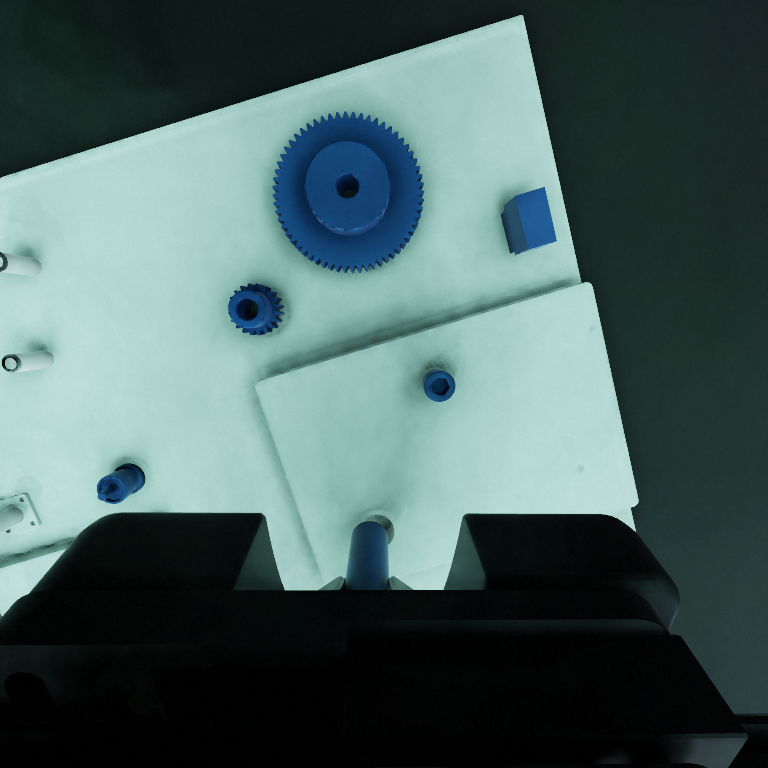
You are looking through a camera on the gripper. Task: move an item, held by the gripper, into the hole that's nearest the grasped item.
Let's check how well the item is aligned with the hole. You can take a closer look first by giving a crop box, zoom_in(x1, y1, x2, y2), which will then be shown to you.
zoom_in(290, 460, 440, 610)
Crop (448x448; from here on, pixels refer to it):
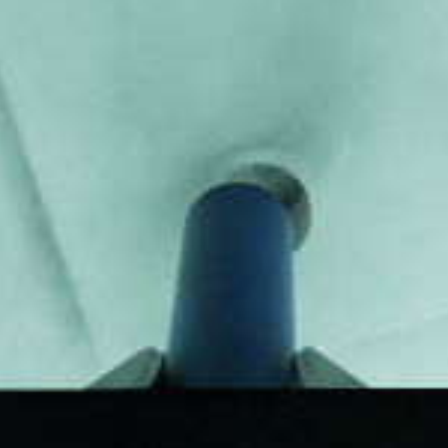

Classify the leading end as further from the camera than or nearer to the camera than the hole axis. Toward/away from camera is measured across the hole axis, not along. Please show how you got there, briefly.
Leading end at [238, 232], hole at [256, 215]
Gap along the axis ≈ 9.0 mm
Pushed straight in, it lands at [238, 202]
Its miss has a component of 13.1 px nearer to the camera
Scale that way ≈ 6.13 px/mm
Offset = 13.1 / 6.13 = 2.1 mm
=> Nearer

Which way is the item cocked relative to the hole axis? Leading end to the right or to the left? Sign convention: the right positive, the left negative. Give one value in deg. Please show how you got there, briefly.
Leading end at [238, 232]
30 mm back along its center line: [231, 356]
If it were straight, that would be at [237, 356]
The difference has a component of 6.2 px to the left
At about 8.17 px/mm, that's 6.2 / 8.17 = 0.8 mm
Its rear end leans asin(0.8 / 30) = 2° that way, so its leading end points to the right
=> 2

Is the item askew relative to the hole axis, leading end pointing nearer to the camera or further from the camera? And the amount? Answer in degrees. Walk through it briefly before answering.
If it were straight, the item would be seen about 29° from end-on
It's seen about 28° from end-on
Its rear end leans 29 - 28 = 1° nearer to the camera, so its leading end points further from the camera
=> 1° further

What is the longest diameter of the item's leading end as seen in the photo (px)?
110

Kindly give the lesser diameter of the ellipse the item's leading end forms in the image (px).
102

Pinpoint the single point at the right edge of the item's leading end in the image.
[292, 232]

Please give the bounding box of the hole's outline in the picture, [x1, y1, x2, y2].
[201, 163, 311, 265]

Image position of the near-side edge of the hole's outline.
[255, 163]

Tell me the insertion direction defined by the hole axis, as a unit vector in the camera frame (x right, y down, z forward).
[-0.03, -0.15, 0.99]

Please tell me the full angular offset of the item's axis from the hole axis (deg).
1
